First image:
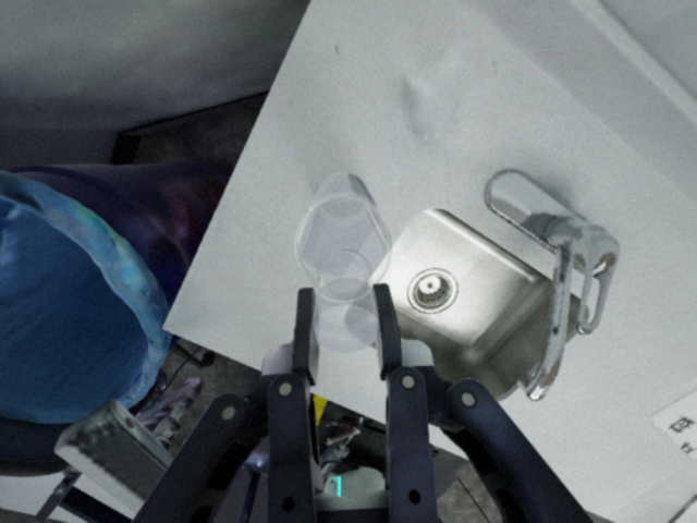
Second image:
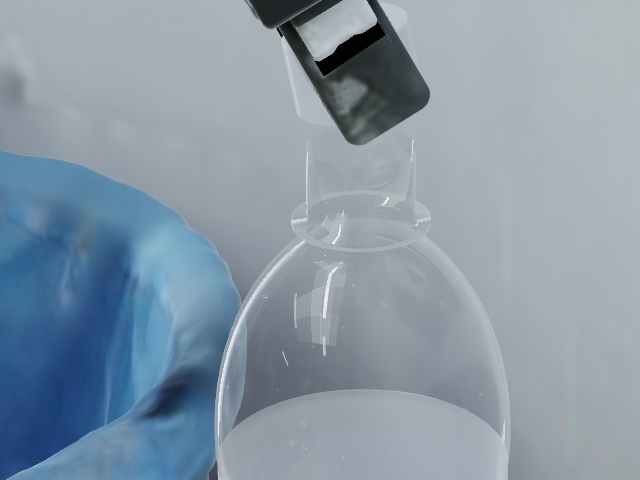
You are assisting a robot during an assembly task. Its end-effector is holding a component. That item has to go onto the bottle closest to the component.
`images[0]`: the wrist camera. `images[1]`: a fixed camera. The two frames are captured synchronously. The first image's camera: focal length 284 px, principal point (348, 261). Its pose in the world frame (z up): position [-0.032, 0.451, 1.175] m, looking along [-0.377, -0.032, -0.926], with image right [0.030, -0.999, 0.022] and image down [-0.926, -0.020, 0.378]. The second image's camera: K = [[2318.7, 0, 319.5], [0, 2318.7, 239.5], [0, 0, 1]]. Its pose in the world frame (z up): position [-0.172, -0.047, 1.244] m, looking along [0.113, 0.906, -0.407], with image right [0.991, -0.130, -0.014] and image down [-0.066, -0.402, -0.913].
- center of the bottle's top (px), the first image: (343, 275)
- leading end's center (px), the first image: (345, 302)
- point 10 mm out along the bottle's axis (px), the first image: (344, 283)
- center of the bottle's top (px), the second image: (360, 215)
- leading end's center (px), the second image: (359, 97)
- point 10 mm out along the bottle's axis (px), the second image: (360, 176)
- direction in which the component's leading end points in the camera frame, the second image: [0.20, 0.88, 0.44]
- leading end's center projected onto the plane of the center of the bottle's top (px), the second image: (360, 216)
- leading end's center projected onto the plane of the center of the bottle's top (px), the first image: (344, 276)

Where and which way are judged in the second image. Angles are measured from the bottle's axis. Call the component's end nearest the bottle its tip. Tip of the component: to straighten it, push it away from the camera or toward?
Toward

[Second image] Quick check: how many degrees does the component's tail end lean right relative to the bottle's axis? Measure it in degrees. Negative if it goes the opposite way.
-10.5
